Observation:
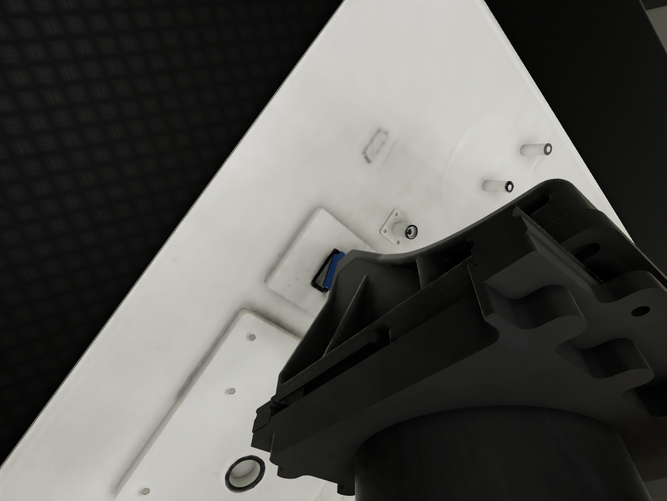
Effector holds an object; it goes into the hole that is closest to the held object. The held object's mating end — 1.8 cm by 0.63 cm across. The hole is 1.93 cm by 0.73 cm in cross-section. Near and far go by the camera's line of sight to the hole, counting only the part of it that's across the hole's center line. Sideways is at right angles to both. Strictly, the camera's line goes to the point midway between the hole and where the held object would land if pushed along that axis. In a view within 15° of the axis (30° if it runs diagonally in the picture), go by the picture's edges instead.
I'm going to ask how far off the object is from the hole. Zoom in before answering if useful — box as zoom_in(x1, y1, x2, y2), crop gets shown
zoom_in(290, 210, 390, 310)
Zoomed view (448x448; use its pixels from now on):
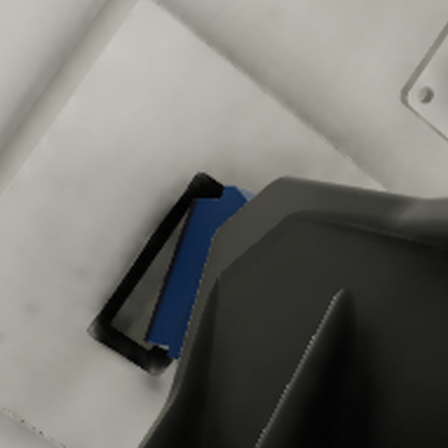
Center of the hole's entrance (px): (175, 273)
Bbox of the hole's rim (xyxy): [108, 193, 240, 353]
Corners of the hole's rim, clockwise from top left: (198, 193), (240, 224), (152, 353), (108, 324)
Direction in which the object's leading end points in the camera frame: [-0.44, -0.01, 0.90]
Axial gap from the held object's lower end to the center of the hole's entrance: 4.5 mm
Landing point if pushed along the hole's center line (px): (174, 268)
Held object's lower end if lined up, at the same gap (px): (191, 283)
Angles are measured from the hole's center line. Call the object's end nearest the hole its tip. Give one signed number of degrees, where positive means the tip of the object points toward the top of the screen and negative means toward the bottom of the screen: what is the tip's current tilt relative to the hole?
-9
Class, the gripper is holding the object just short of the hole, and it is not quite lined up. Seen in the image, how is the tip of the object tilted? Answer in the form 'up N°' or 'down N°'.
down 9°
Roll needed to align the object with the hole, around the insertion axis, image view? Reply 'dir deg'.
cw 12
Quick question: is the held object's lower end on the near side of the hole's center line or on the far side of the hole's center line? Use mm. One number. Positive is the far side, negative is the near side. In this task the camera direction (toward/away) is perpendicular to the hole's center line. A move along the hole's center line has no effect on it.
-0.5
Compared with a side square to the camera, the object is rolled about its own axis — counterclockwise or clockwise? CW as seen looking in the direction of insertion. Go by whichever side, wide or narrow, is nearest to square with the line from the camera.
Clockwise
